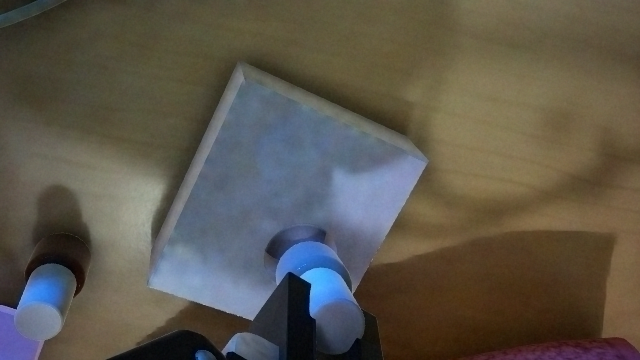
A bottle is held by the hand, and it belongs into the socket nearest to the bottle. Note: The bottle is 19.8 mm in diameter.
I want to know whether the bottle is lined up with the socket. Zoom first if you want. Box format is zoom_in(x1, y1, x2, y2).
zoom_in(70, 10, 420, 360)
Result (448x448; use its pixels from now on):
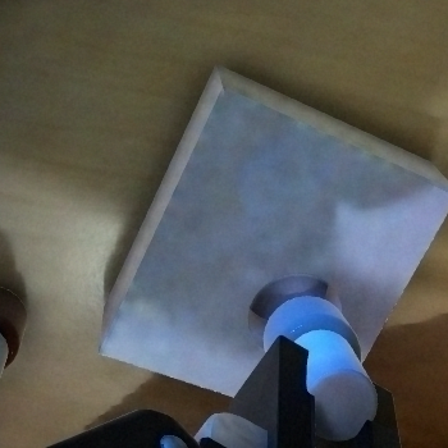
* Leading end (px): (305, 335)
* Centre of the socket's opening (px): (295, 316)
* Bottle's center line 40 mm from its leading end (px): (339, 402)
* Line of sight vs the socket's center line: 30°
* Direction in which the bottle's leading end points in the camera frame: [-0.18, -0.18, 0.97]
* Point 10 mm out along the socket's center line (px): (301, 335)
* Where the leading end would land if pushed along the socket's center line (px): (288, 281)

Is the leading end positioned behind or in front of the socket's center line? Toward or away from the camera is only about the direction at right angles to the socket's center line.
In front

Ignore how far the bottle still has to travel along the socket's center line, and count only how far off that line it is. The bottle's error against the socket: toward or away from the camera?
Toward

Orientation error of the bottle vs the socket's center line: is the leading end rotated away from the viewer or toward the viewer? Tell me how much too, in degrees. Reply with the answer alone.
Away, 11°

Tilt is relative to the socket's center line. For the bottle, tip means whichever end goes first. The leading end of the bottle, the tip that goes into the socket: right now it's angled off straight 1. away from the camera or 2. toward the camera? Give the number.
1

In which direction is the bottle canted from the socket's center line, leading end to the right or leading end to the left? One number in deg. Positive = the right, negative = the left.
-3

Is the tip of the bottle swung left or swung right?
It's swung left.
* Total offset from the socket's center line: 0.011 m
